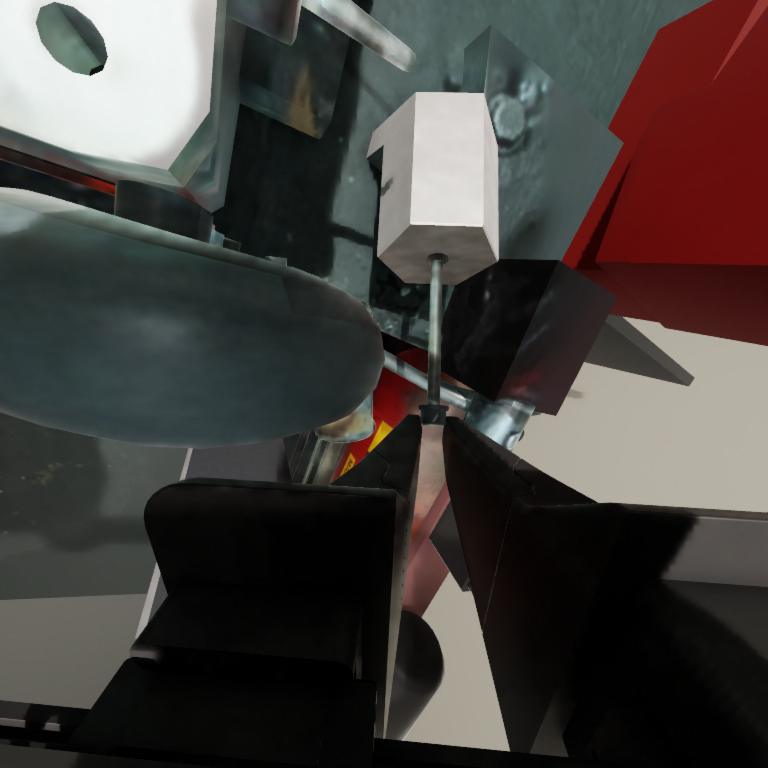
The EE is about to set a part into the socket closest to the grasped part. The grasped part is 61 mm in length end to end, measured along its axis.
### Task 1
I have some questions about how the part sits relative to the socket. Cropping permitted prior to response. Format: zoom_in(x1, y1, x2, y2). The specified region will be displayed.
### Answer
zoom_in(380, 210, 510, 340)
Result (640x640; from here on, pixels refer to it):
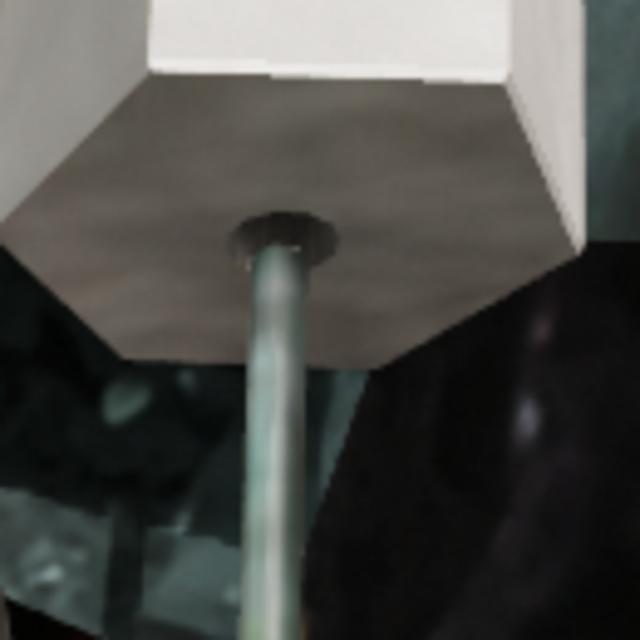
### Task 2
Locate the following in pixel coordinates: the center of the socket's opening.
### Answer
[282, 244]
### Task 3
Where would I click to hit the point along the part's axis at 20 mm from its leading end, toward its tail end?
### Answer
[273, 502]
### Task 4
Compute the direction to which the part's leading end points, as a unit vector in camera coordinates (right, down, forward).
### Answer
[0.05, -0.98, 0.19]
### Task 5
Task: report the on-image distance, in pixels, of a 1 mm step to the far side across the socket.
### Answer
7.3
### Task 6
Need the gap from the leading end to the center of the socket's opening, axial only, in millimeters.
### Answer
1.2
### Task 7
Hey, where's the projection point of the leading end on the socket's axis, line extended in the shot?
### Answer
[281, 258]
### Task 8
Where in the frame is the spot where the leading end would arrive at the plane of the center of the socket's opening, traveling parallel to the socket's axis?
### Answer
[279, 242]
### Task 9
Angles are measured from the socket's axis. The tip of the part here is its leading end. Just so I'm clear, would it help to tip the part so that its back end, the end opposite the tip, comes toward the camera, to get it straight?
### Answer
No
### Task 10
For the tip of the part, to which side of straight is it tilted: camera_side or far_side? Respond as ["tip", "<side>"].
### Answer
["tip", "far_side"]
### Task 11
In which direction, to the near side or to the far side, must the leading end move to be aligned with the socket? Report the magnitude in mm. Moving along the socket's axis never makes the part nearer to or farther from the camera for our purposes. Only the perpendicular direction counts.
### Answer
0.2 mm to the far side
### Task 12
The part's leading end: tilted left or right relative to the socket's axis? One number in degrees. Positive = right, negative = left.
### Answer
0
